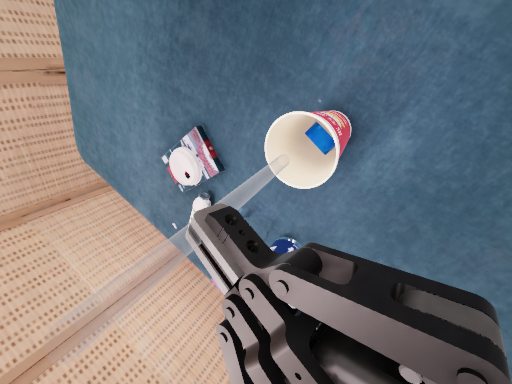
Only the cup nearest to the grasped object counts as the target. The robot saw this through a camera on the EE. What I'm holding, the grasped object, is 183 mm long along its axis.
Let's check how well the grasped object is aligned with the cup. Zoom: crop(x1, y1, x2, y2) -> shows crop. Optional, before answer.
crop(220, 90, 370, 240)
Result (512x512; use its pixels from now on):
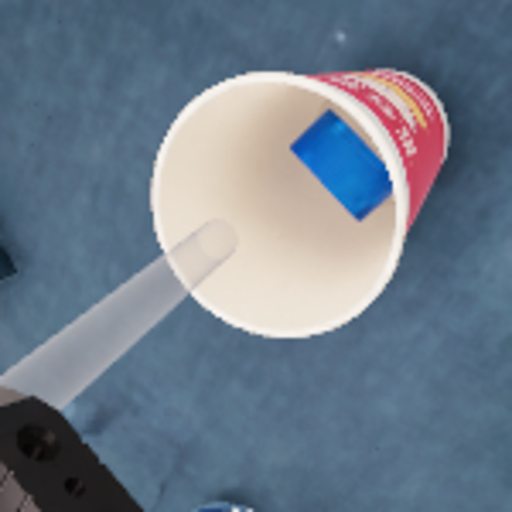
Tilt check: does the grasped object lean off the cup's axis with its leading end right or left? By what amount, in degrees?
6° left
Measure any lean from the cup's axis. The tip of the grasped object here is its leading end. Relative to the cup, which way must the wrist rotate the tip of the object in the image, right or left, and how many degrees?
Right, 6 degrees
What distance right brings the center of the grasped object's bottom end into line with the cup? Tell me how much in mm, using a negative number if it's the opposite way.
1.4
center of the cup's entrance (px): (266, 214)
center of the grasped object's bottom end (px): (218, 239)
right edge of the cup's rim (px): (394, 237)
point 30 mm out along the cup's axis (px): (221, 244)
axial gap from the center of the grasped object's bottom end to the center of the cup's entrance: 29.3 mm
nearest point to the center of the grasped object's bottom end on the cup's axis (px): (222, 243)
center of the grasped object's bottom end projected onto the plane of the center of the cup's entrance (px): (262, 210)
